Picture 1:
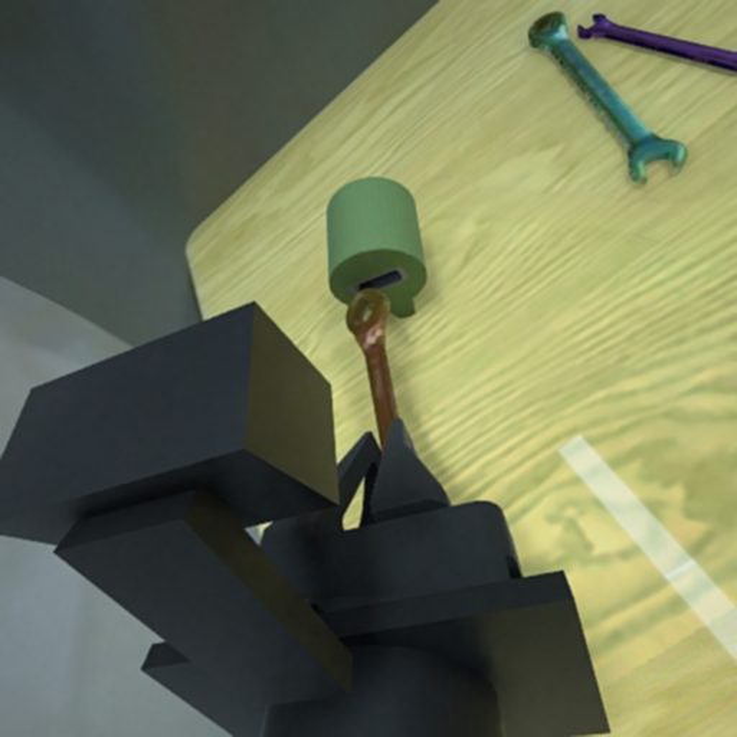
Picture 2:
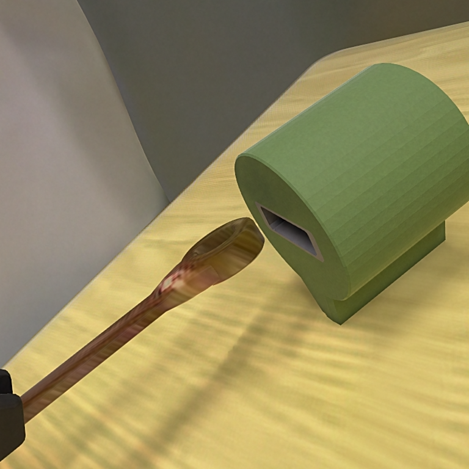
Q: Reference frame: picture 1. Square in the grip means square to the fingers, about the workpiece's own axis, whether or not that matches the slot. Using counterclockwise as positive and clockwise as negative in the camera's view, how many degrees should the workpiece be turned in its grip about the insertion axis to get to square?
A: -23°
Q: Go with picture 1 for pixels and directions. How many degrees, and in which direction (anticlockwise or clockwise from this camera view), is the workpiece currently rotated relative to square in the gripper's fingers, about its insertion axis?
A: 23°, anticlockwise
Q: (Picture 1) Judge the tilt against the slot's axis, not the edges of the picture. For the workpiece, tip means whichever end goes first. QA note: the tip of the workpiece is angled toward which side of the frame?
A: Left
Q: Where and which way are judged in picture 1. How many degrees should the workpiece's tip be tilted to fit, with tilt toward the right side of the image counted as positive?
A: 5°
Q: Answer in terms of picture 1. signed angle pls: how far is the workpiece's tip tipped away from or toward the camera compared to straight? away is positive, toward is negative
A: +3°
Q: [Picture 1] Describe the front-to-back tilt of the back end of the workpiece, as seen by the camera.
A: Leaning toward the camera
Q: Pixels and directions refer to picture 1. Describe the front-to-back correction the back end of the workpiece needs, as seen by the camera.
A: Leaning away from the camera
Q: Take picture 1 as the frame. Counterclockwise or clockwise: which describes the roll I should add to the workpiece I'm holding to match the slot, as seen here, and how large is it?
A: Clockwise, 15°.
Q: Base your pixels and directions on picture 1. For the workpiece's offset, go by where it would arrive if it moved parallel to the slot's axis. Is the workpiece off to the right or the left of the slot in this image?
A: The left
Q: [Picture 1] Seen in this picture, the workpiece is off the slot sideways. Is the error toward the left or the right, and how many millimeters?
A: Toward the left, 9 mm
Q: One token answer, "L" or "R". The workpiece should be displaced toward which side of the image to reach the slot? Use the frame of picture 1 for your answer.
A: R
